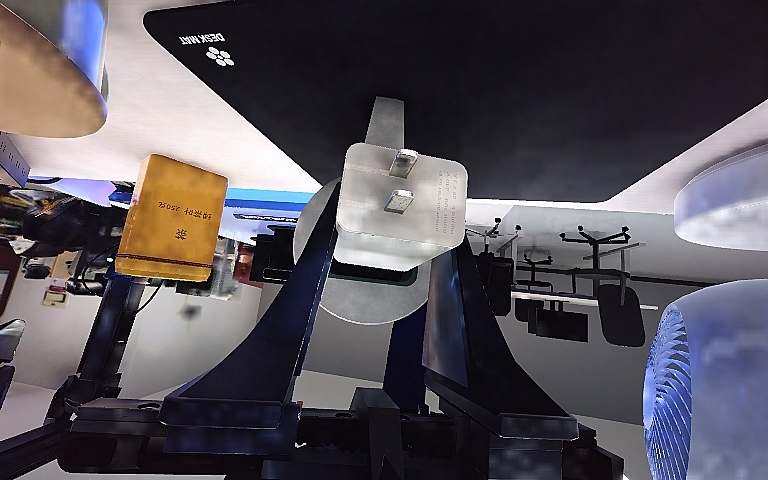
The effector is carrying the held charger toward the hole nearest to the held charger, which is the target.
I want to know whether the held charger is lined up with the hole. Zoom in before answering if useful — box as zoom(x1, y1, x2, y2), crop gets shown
zoom(300, 140, 480, 320)
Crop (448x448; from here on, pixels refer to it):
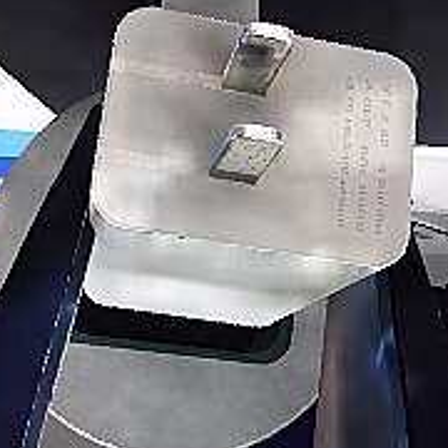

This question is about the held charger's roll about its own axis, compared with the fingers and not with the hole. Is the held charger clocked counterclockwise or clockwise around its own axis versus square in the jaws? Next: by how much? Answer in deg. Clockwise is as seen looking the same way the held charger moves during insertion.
0.1 degrees clockwise

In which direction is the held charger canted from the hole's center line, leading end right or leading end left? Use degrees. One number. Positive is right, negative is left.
-3.4

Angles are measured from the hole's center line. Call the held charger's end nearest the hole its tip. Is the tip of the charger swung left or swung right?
It's swung left.

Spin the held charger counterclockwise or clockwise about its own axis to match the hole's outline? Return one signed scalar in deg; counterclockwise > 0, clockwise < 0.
0.7

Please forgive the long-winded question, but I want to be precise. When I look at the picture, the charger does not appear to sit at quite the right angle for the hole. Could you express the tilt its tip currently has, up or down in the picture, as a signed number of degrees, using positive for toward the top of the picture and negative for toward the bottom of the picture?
-3.7°

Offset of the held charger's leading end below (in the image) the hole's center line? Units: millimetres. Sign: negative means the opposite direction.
-2.4

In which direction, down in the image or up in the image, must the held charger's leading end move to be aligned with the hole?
down
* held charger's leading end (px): [190, 244]
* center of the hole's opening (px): [180, 260]
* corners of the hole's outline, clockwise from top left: [83, 165], [295, 195], [279, 357], [59, 331]
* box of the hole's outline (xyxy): [59, 165, 295, 357]
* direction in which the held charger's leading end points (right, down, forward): [-0.17, 0.22, 0.96]
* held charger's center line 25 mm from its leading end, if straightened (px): [202, 223]
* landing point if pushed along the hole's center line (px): [187, 250]
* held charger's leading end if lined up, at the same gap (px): [183, 255]
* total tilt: 5.1 degrees
